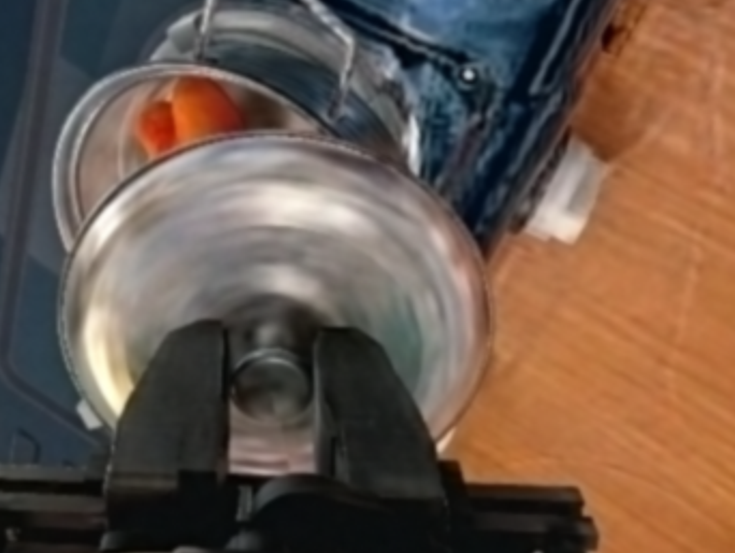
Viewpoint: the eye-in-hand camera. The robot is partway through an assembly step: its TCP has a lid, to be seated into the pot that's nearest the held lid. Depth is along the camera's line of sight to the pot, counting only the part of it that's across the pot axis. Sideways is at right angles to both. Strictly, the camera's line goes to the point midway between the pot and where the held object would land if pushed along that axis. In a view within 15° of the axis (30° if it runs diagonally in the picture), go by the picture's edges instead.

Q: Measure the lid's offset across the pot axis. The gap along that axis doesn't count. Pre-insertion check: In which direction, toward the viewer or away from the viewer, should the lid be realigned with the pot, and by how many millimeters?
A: Away from the viewer, 13.8 mm

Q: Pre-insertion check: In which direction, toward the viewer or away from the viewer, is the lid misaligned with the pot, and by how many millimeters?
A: Toward the viewer, 13.8 mm

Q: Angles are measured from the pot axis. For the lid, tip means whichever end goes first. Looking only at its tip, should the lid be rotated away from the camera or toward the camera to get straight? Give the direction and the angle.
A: Toward the camera, 19.0°

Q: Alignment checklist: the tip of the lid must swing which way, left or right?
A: right

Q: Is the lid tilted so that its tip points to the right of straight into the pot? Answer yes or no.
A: no

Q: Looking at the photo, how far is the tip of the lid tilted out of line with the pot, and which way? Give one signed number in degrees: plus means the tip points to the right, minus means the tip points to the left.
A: -17.5°

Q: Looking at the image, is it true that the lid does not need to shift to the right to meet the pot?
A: Yes

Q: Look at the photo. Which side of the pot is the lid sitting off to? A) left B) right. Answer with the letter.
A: B

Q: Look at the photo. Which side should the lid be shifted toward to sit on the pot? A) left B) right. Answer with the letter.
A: A
